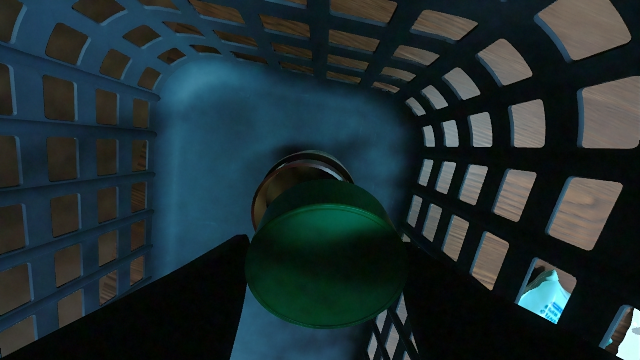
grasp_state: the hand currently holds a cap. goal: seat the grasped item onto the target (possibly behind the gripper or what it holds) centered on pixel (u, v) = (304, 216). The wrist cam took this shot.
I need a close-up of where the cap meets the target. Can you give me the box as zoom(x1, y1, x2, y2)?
zoom(190, 90, 460, 360)
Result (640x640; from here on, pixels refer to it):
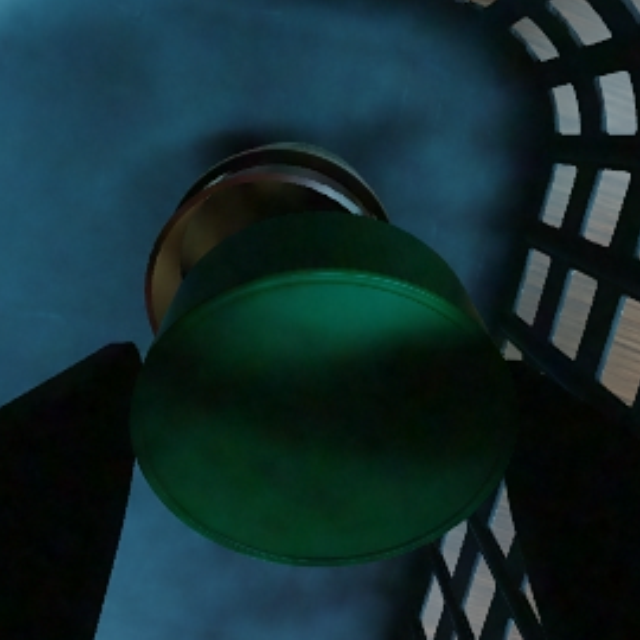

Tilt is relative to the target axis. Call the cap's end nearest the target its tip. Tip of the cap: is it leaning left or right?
Left.

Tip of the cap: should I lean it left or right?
Right.

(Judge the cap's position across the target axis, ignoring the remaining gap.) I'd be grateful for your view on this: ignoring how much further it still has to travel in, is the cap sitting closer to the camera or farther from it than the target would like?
farther

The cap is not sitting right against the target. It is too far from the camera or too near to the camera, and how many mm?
Too far from the camera, by 8.1 mm.

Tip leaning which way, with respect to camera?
Toward the camera.
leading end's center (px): [320, 355]
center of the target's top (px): [270, 299]
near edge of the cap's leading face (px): [345, 212]
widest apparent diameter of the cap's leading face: 312 px
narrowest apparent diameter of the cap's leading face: 257 px
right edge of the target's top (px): [397, 316]
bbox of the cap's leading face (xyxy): [165, 210, 476, 468]
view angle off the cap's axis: 38 deg
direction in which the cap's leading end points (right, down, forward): [0.00, -0.36, 0.93]
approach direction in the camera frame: [0.03, -0.19, 0.98]
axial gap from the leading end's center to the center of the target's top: 8.0 mm
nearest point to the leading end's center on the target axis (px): [266, 313]
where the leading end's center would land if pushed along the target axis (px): [320, 338]
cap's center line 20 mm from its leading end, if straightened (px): [320, 411]
